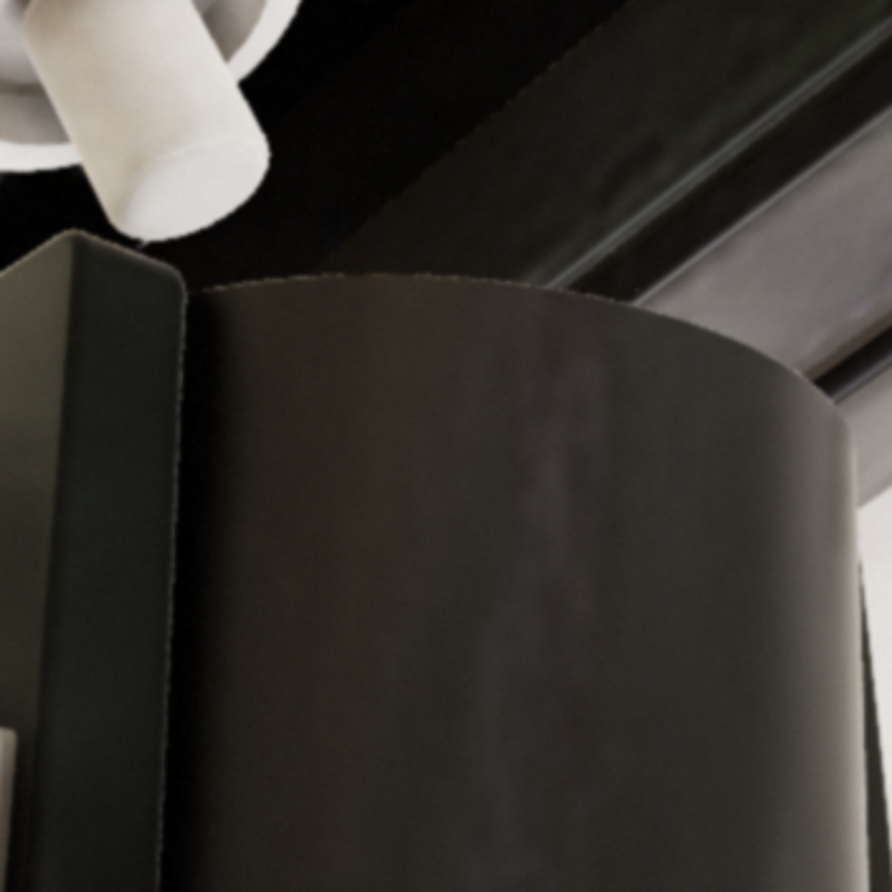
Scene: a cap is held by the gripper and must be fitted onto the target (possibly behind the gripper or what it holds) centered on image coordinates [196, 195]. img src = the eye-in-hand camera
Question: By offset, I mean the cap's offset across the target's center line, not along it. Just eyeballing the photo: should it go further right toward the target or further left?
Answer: It should go further left.
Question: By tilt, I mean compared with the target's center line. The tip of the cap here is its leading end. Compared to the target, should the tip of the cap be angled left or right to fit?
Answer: Left.
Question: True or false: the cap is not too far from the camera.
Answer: True
